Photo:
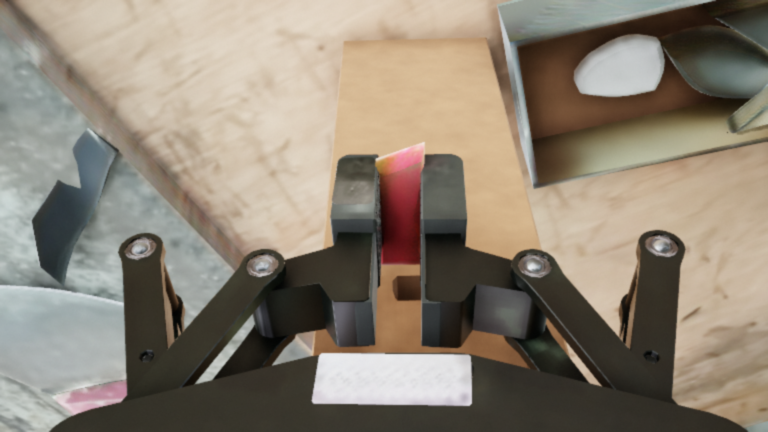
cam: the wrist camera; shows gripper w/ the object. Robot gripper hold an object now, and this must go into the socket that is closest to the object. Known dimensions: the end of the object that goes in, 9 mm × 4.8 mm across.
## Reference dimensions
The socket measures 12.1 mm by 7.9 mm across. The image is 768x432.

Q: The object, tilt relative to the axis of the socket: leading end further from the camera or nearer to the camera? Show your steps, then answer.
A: If it were straight, the object would be seen about 48° from end-on
It's seen about 51° from end-on
Its back end leans 51 - 48 = 3° further from the camera, so its leading end points nearer to the camera
So: nearer

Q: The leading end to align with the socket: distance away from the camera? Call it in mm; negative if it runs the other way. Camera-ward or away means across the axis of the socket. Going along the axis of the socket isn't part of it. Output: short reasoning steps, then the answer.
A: Leading end at (401, 261), socket at (420, 287)
Gap along the axis ≈ 11.7 mm
Pushed straight in, it lands at (402, 302)
Its miss has a component of 14.8 px nearer to the camera
Scale that way ≈ 3.25 px/mm
Offset = 14.8 / 3.25 = 4.6 mm
So: 4.6

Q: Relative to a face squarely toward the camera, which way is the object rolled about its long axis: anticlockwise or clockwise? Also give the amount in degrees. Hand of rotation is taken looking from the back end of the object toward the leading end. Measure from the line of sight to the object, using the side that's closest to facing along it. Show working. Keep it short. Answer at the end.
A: Across its leading end, its midline runs from (380, 261) to (422, 261)
Square to the camera, that would run from (380, 262) to (422, 261)
So it's rolled about 2° clockwise
So: 2° clockwise

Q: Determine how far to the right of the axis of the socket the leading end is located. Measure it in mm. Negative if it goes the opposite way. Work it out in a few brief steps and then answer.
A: Leading end at (401, 261), socket at (420, 287)
Gap along the axis ≈ 11.7 mm
Pushed straight in, it lands at (402, 302)
Its miss has a component of 18.0 px to the left
Scale that way ≈ 4.61 px/mm
Offset = 18.0 / 4.61 = 3.9 mm
So: -3.9

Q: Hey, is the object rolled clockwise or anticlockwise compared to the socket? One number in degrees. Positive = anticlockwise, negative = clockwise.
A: -2

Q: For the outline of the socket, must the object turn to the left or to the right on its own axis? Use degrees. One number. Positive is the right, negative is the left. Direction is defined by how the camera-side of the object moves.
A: 2

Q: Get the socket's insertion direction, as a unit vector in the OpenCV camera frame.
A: [0.03, 0.78, 0.62]

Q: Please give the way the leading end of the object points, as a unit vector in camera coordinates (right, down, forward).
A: [0.03, 0.81, 0.59]
